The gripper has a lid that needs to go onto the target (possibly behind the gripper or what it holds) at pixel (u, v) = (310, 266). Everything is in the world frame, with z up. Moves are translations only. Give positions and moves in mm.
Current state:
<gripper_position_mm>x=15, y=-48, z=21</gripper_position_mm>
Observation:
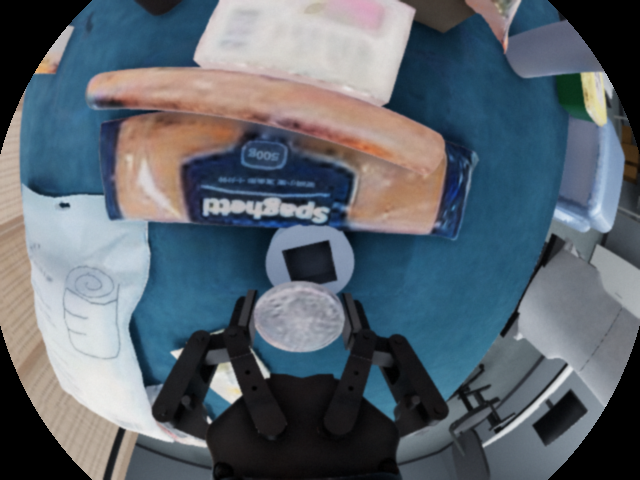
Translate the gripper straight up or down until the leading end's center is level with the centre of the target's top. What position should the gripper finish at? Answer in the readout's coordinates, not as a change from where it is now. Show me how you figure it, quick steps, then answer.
Now at x=15, y=-48, z=21
Move by x=0, y=0, z=-13
x: 15 + 0 = 15
y: -48 + 0 = -48
z: 21 - 13 = 8
=> x=15, y=-48, z=8
